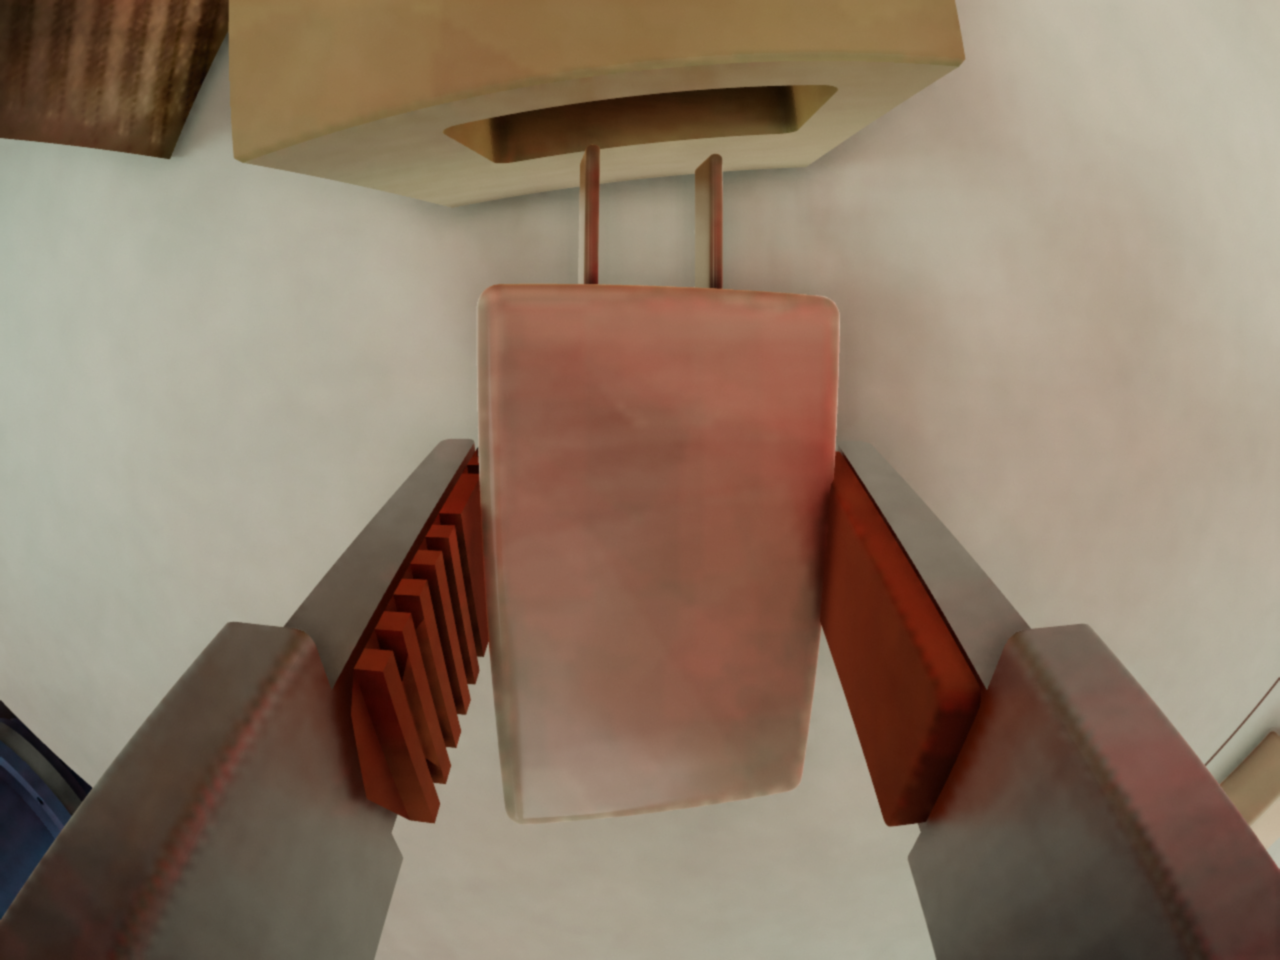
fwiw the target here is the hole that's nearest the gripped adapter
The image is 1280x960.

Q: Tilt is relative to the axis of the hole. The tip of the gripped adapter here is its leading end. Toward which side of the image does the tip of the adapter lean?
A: Right

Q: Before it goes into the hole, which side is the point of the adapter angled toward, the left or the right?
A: It's angled toward the right.

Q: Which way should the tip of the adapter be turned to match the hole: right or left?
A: Left

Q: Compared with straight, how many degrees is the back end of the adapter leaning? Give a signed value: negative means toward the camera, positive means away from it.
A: -8°

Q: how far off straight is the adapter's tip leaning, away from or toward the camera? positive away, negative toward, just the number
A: +8°

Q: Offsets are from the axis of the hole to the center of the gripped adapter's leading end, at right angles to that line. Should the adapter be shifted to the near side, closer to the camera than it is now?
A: Yes
